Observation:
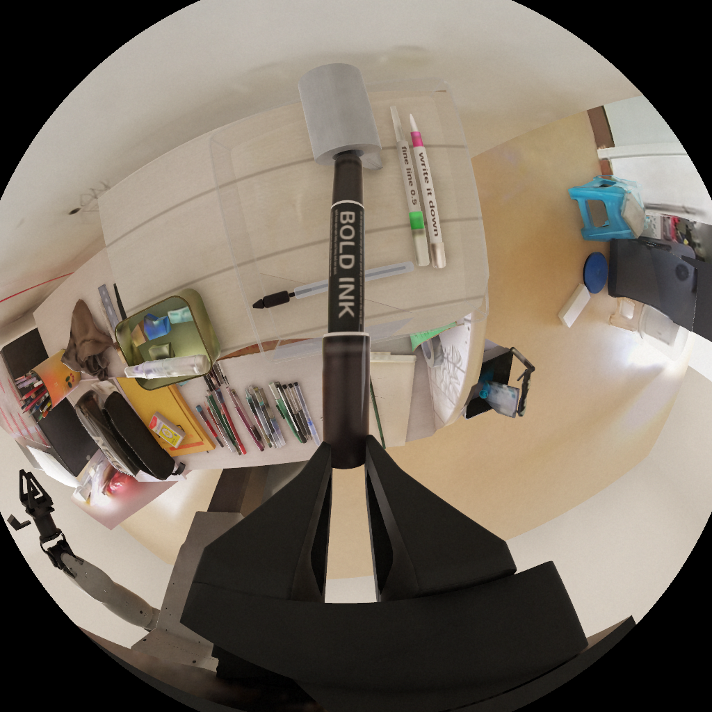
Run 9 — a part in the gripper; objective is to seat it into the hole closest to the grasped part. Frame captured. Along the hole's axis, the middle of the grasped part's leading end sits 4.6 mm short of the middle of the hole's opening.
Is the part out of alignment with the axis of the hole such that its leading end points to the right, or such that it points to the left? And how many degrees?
Right, 9°
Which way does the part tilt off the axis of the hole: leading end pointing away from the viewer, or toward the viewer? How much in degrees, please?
Away, 27°
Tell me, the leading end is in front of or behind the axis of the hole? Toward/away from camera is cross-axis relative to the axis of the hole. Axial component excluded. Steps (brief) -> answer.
Leading end at (349, 160), hole at (348, 155)
Gap along the axis ≈ 4.6 mm
Pushed straight in, it lands at (347, 152)
Its miss has a component of 3.0 px toward the viewer
Scale that way ≈ 0.53 px/mm
Offset = 3.0 / 0.53 = 5.7 mm
Final answer: In front
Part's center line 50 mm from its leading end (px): (347, 242)
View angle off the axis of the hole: 73°
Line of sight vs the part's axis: 47°
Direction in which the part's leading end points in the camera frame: [0.00, -1.00, 0.02]
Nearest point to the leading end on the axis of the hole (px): (350, 162)
